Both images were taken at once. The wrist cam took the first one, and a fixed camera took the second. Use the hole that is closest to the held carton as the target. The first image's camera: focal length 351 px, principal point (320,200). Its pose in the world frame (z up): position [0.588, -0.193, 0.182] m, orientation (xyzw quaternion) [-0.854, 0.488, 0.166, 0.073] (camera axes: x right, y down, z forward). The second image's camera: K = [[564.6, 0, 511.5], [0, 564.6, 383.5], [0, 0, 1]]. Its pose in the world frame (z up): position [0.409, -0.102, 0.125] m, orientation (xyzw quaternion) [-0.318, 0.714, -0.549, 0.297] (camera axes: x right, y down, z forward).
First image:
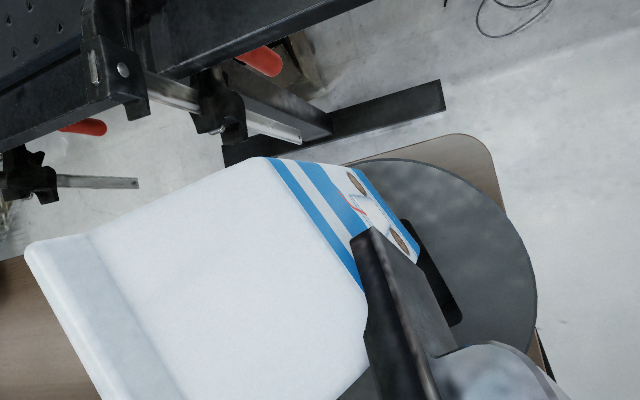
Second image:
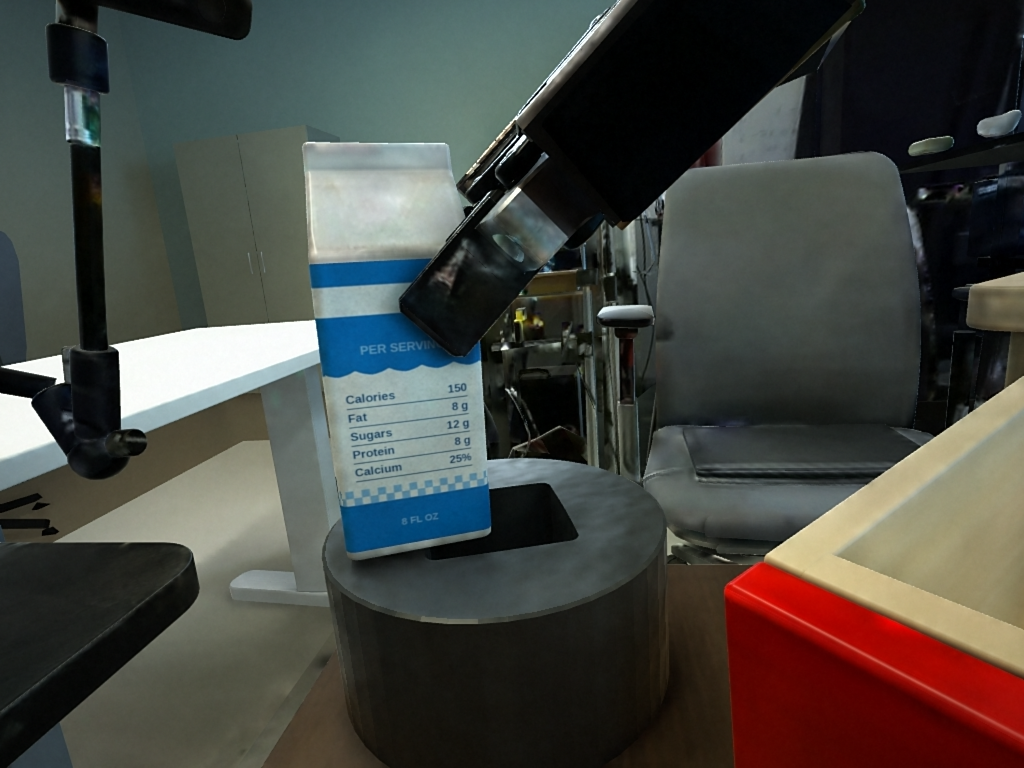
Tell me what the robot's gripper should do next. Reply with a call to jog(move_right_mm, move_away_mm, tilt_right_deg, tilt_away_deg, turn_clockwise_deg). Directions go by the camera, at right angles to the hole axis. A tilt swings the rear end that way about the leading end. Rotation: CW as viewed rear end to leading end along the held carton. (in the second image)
jog(24.2, 1.1, -1, 0, 8)
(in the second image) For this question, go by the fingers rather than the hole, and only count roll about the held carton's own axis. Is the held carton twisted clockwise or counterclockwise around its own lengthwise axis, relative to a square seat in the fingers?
counterclockwise
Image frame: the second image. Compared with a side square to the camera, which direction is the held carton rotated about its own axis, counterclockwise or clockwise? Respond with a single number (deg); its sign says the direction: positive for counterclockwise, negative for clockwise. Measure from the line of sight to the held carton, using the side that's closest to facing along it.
4
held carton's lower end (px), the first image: (351,237)
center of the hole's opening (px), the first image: (385,290)
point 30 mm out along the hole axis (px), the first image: (367,317)
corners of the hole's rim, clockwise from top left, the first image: (314,263), (406,214), (467,321), (365,362)
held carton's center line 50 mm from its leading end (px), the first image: (301,267)
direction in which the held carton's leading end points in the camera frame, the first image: [0.34, -0.06, 0.94]
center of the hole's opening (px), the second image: (494,516)
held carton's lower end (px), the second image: (414,520)
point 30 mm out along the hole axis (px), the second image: (486,423)
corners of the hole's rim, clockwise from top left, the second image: (423,497), (549,481), (582,539), (423,562)
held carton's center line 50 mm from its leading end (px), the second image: (398,355)
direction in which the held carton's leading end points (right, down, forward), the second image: [0.05, 0.97, 0.22]
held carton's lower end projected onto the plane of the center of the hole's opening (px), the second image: (415,528)
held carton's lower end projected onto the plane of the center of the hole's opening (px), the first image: (353,236)
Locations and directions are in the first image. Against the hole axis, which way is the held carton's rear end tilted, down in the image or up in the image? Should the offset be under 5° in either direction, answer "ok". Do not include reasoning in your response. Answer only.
ok
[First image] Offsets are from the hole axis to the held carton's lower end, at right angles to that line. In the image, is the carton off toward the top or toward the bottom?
Top
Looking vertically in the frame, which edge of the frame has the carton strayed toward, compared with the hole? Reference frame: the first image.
The top edge
